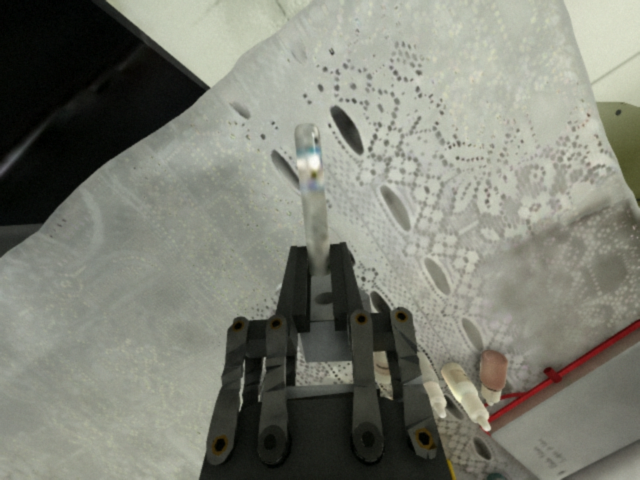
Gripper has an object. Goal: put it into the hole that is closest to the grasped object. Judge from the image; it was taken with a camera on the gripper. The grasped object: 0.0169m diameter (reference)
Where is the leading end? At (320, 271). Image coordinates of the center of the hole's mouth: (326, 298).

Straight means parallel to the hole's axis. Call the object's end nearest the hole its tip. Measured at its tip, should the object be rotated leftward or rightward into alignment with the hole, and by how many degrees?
Rightward, 4°
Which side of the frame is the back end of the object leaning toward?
Right
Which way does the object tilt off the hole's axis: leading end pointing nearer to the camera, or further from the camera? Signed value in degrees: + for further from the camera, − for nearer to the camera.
4
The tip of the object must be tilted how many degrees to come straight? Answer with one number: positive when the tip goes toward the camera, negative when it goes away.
+4°
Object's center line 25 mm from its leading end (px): (317, 239)
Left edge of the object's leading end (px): (309, 272)
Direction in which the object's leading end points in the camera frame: [0.09, 0.94, 0.33]
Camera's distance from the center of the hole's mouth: 18.3 cm
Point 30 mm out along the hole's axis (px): (319, 261)
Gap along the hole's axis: 22 mm
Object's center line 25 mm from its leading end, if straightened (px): (315, 238)
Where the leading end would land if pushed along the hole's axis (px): (325, 297)
